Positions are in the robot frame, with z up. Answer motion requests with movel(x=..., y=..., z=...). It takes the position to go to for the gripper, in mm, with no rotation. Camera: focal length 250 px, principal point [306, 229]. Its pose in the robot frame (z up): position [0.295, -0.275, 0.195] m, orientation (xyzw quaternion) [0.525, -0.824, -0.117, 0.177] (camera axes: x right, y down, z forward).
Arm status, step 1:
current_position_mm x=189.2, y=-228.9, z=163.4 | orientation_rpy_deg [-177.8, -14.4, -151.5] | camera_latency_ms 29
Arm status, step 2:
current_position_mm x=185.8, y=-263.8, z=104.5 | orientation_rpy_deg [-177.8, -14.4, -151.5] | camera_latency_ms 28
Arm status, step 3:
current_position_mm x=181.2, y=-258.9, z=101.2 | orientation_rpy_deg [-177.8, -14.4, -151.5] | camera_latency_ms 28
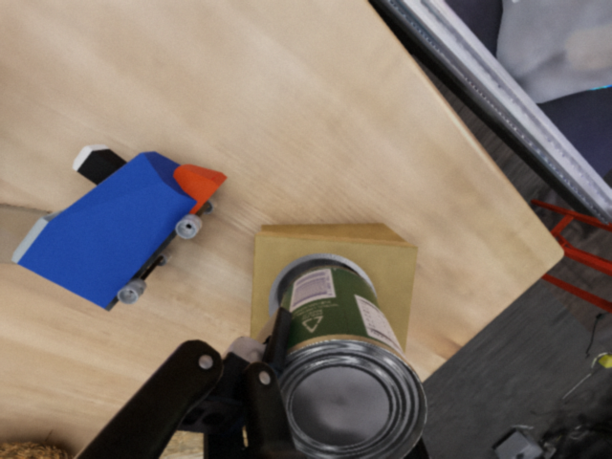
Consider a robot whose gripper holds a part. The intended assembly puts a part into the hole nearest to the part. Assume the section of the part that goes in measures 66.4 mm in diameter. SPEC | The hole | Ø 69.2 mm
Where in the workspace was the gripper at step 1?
x=189.2, y=-228.9, z=163.4
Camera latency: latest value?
28 ms
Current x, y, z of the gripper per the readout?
x=181.2, y=-258.9, z=101.2
